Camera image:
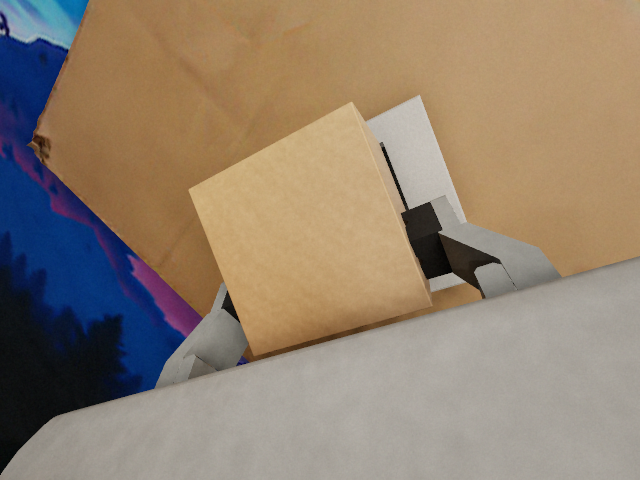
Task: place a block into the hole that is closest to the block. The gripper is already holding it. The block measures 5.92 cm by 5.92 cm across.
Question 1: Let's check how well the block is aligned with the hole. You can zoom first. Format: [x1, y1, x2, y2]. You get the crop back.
[180, 30, 500, 350]
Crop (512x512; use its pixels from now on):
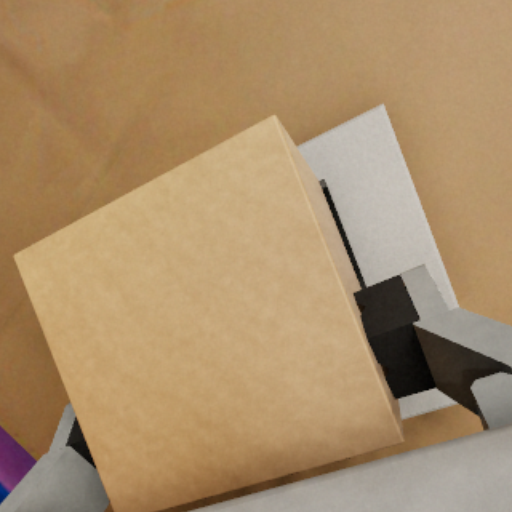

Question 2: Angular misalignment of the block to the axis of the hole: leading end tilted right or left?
right

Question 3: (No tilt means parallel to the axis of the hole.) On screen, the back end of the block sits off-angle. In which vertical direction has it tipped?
Up

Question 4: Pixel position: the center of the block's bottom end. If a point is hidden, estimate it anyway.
[261, 315]

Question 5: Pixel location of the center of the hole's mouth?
[268, 311]

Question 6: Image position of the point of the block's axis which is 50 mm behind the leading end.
[205, 333]

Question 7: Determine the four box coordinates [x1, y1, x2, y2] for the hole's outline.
[150, 178, 398, 425]

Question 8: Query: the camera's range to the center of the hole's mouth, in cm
15.7 cm

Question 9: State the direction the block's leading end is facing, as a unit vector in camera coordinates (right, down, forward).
[0.30, -0.12, 0.95]

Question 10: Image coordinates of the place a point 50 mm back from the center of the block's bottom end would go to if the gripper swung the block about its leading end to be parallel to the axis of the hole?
[213, 355]

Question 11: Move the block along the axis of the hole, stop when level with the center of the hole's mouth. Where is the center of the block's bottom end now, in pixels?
[266, 310]

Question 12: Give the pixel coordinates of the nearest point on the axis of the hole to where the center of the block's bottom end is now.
[263, 315]

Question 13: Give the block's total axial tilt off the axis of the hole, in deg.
5.4°
